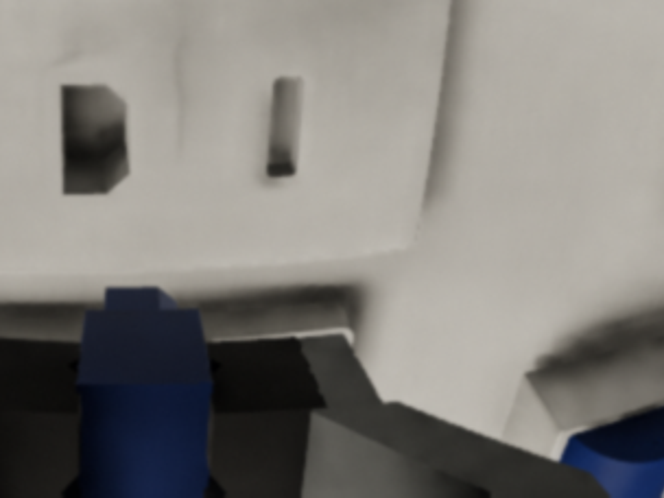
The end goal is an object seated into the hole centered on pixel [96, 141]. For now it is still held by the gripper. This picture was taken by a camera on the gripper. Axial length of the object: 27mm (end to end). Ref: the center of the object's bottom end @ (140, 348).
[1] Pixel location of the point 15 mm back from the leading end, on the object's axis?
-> (142, 413)
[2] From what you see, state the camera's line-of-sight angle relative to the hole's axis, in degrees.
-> 28
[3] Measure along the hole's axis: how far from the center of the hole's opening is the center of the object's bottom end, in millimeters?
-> 34.9 mm
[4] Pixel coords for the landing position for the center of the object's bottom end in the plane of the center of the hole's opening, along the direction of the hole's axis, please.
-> (124, 197)
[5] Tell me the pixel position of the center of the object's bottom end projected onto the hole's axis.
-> (105, 284)
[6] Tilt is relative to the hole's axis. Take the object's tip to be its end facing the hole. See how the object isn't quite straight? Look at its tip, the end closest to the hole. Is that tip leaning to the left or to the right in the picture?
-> Right
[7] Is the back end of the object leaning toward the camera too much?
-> Yes
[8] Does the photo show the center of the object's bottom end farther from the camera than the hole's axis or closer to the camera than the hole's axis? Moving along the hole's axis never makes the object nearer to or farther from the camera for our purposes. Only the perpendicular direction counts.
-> farther
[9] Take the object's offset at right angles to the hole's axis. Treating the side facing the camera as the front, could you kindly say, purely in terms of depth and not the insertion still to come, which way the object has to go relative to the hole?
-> Toward the front
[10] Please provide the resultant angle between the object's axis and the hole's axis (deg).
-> 14
